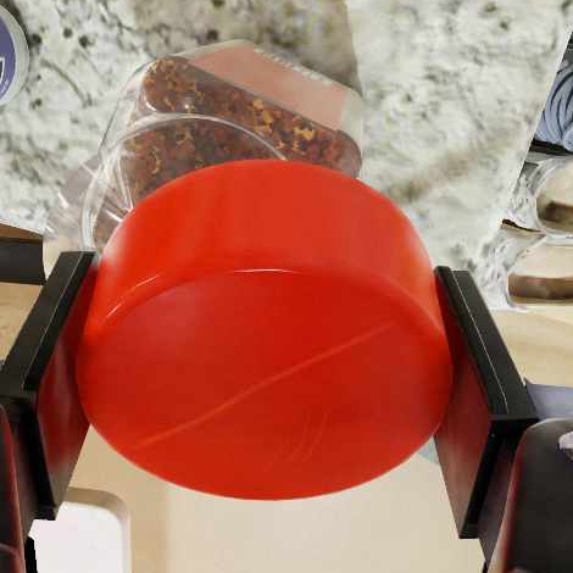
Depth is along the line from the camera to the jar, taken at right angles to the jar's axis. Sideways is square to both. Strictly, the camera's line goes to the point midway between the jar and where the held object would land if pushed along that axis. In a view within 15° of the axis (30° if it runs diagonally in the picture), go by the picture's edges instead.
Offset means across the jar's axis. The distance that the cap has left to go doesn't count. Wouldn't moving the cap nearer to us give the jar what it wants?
No
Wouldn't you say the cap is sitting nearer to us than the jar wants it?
Yes
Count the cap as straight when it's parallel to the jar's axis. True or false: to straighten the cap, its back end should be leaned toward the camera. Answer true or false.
true
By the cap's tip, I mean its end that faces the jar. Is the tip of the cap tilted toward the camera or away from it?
toward
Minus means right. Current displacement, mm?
-17.4 mm
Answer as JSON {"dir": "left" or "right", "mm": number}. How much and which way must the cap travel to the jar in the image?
{"dir": "left", "mm": 17.4}
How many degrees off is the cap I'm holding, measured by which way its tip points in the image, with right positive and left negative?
-15°
